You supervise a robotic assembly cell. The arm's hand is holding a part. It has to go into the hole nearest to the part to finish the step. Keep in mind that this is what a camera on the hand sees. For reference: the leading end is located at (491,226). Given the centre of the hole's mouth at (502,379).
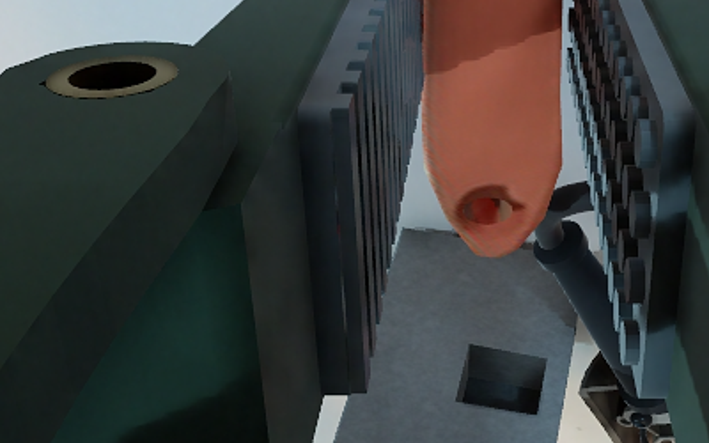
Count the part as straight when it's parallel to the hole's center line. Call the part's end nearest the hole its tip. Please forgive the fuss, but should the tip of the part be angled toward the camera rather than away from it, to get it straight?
Yes

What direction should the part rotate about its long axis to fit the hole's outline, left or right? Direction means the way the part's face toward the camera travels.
Left

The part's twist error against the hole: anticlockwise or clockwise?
The twist error is anticlockwise.

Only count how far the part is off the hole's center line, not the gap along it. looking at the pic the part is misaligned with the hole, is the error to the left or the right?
to the left

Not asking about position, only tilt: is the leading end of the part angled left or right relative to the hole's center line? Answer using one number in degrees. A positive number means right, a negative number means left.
-1
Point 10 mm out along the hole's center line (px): (504,356)
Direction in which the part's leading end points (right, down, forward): [-0.07, 0.56, 0.83]
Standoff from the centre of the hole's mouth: 55 mm
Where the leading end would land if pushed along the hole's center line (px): (483,378)
